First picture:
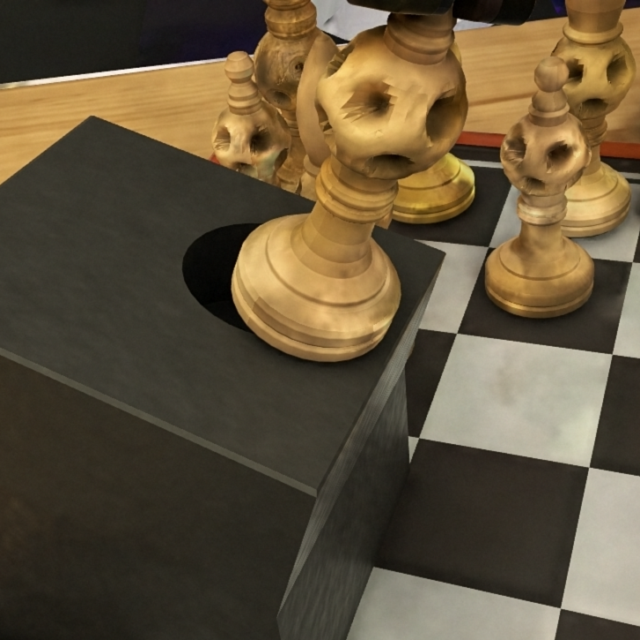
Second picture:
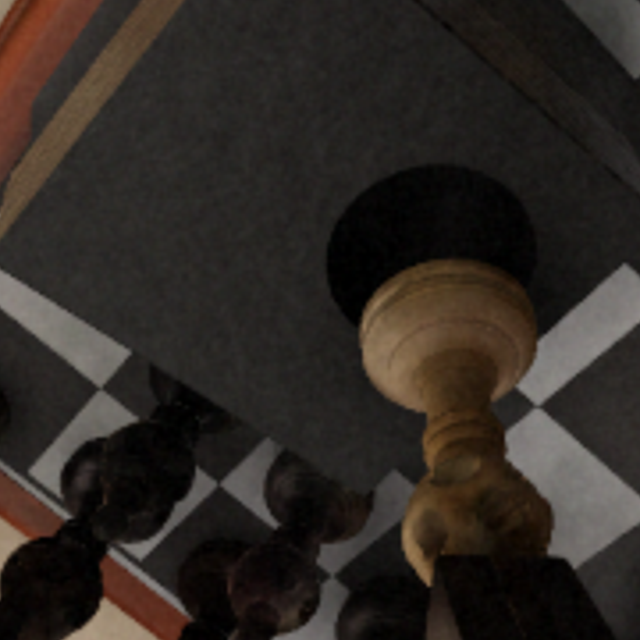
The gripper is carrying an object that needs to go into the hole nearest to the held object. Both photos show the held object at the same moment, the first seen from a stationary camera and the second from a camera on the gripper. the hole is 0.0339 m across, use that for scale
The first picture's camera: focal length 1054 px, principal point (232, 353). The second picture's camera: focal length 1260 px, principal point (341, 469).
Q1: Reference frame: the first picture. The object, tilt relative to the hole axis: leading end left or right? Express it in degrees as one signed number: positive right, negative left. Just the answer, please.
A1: -3.7
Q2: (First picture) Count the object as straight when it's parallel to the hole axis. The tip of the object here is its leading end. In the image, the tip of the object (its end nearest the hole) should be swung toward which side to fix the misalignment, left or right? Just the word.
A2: right
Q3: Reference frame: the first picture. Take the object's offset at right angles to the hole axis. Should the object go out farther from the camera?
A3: Yes
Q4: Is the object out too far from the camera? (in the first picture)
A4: No
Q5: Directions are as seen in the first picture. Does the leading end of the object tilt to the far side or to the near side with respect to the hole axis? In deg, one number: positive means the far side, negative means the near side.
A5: +8.3
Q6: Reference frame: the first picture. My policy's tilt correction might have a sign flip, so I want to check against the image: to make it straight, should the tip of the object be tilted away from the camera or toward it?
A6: The tip should be tilted toward the camera.
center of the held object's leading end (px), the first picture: (310, 300)
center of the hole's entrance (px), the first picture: (275, 278)
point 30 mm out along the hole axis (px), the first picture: (311, 131)
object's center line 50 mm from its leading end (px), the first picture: (403, 57)
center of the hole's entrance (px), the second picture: (431, 262)
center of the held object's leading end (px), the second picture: (446, 322)
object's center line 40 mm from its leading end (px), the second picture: (473, 511)
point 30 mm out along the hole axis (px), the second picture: (454, 370)
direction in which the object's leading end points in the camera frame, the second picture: [-0.04, -0.75, 0.66]
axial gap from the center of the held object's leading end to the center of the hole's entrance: 2.6 mm
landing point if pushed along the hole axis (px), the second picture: (444, 314)
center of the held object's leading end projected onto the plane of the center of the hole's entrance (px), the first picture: (306, 312)
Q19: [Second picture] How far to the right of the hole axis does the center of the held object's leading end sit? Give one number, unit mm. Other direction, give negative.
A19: +0.3
